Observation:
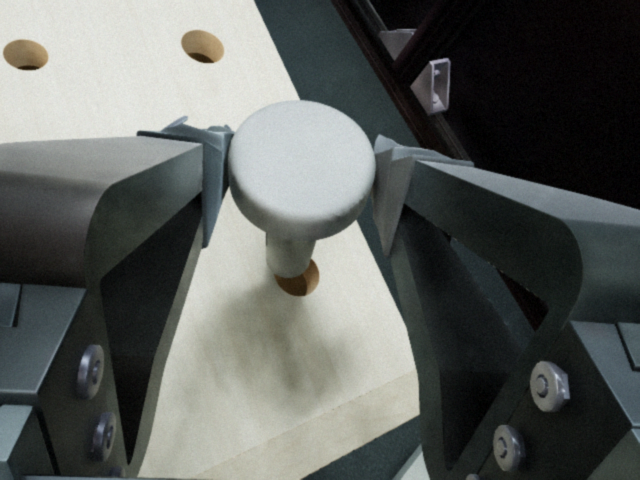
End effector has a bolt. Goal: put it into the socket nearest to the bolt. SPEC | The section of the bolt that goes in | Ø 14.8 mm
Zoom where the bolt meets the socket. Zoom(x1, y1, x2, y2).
zoom(180, 160, 380, 360)
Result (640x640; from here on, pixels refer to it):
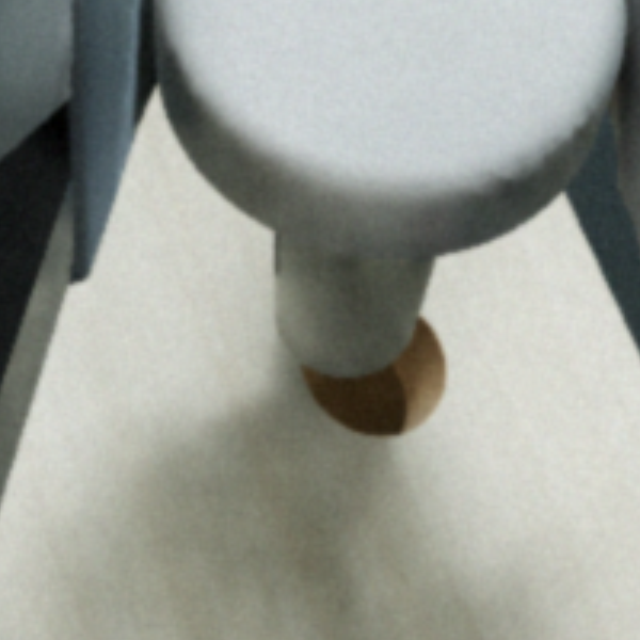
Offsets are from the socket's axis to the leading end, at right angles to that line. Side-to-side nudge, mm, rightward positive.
4.0 mm
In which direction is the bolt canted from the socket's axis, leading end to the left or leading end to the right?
right
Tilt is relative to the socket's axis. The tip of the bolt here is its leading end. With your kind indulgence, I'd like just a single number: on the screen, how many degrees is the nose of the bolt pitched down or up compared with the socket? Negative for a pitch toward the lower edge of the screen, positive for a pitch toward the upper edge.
-1.9°
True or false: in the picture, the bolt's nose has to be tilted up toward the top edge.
True
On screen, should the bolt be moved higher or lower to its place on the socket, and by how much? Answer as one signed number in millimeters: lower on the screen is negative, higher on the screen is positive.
-4.0 mm
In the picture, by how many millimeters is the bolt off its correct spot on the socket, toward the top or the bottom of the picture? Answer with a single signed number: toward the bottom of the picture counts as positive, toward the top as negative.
-4.0 mm
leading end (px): [345, 313]
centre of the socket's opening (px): [375, 362]
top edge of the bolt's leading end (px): [346, 249]
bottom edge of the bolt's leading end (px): [343, 379]
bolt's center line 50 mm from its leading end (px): [390, 23]
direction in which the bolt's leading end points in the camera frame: [-0.12, 0.46, 0.88]
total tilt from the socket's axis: 14.4°
